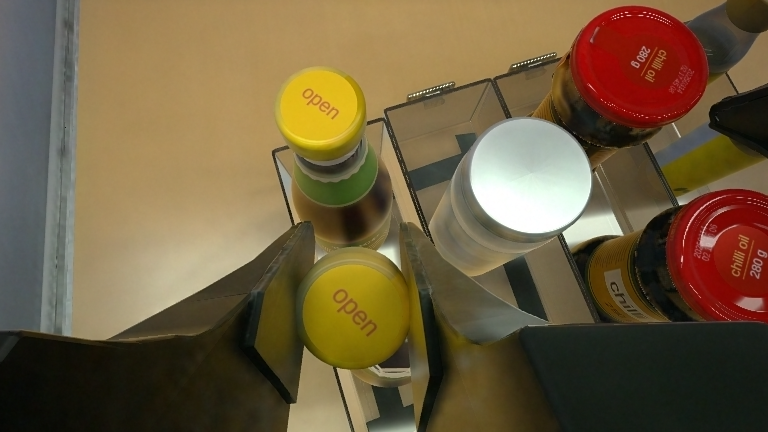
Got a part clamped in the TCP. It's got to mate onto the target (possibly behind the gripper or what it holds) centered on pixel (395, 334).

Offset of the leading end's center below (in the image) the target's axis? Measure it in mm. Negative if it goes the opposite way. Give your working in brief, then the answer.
Leading end at (354, 300), target at (395, 334)
Gap along the axis ≈ 8.9 mm
Pushed straight on, it lands at (356, 302)
Its miss has a component of 31.9 px up in the image
Scale that way ≈ 3.24 px/mm
Offset = 31.9 / 3.24 = 9.8 mm
=> -9.8

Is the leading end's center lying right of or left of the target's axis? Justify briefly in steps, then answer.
Leading end at (354, 300), target at (395, 334)
Gap along the axis ≈ 8.9 mm
Pushed straight on, it lands at (356, 302)
Its miss has a component of 39.6 px left
Scale that way ≈ 3.16 px/mm
Offset = 39.6 / 3.16 = 12.5 mm
=> Left

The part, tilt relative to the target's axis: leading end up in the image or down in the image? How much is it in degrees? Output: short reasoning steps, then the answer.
Leading end at (354, 300)
10 mm back along its center line: (353, 310)
If it were straight, that would be at (352, 298)
The difference has a component of 11.6 px down in the image
At about 3.69 px/mm, that's 11.6 / 3.69 = 3.1 mm
Its tail end leans asin(3.1 / 10) = 18° that way, so its leading end points up in the image
=> Up, 18°
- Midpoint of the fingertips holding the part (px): (355, 219)
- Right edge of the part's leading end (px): (409, 300)
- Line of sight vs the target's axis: 3°
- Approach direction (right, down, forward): [-0.01, 0.24, 0.97]
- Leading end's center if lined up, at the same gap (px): (396, 334)
